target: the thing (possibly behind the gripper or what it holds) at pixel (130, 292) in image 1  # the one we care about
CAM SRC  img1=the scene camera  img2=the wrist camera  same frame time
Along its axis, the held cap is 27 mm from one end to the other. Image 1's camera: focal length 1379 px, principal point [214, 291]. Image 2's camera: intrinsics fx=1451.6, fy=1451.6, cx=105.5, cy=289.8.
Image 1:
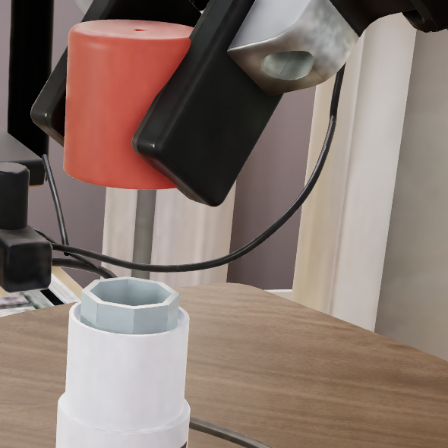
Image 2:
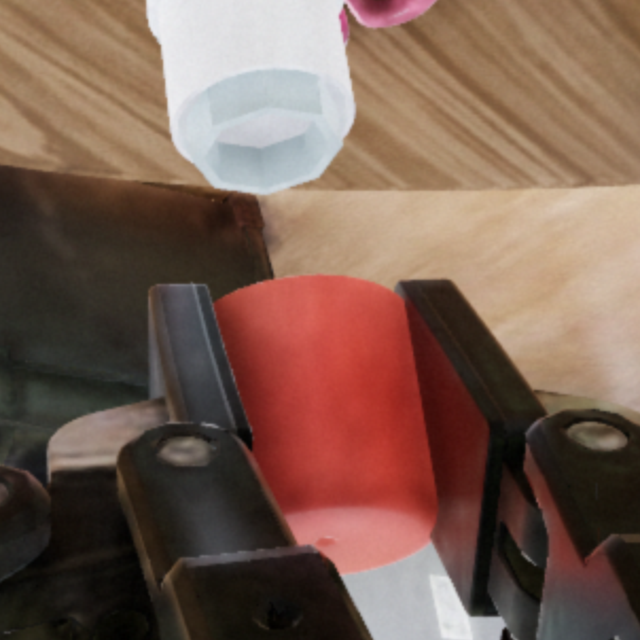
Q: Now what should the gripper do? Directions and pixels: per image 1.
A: It's lined up and straight, so slide it straight on.
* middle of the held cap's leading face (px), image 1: [134, 171]
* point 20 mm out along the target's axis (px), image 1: [136, 192]
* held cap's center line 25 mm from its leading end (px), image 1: [140, 37]
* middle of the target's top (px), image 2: [266, 152]
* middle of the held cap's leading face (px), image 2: [297, 330]
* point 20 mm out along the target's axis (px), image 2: [286, 290]
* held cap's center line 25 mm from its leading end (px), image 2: [324, 530]
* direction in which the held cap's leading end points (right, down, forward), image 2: [-0.05, -0.87, 0.50]
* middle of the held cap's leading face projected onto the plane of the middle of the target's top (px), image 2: [273, 161]
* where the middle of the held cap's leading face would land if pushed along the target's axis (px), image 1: [127, 295]
